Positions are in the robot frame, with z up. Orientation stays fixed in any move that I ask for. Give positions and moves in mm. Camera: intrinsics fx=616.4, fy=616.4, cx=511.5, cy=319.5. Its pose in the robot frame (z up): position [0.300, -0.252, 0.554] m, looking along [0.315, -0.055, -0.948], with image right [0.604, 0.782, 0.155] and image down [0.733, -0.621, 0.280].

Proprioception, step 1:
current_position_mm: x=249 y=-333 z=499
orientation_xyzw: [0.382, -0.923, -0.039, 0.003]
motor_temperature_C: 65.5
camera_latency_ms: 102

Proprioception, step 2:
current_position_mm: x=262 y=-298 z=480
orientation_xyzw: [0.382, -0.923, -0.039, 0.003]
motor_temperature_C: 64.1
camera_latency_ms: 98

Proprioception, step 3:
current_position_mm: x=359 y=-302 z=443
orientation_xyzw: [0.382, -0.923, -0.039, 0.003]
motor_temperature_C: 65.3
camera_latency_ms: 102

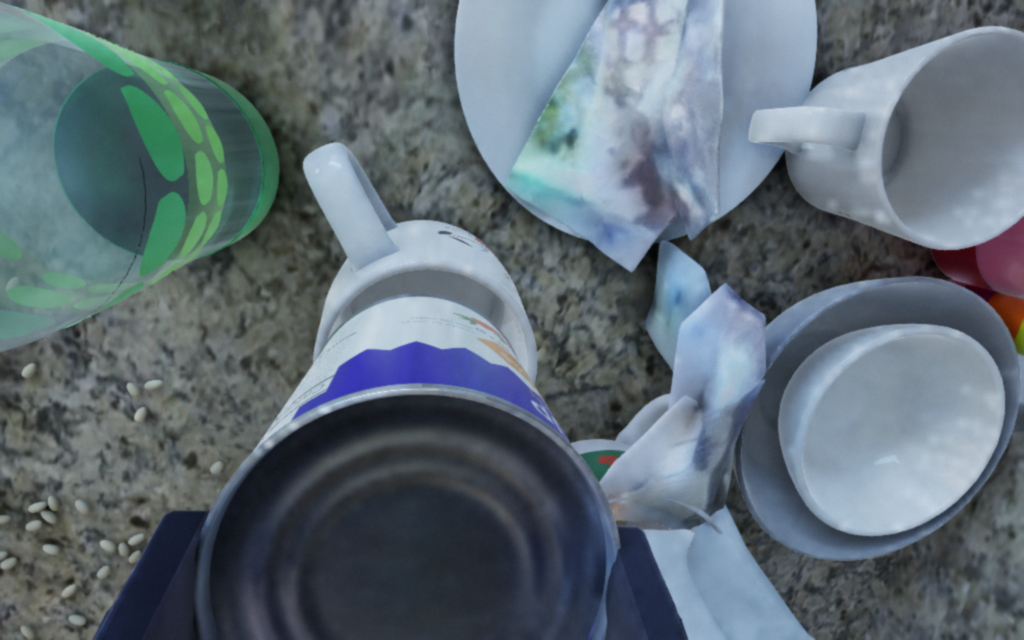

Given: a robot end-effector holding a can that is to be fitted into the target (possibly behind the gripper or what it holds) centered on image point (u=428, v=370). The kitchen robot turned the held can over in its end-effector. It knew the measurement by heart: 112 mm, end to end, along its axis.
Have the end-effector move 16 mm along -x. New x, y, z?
x=343 y=-302 z=443

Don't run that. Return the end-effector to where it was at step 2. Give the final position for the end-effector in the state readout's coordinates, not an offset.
x=262 y=-298 z=480

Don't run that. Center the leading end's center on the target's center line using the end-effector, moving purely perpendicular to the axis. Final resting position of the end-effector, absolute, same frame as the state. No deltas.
x=362 y=-299 z=443
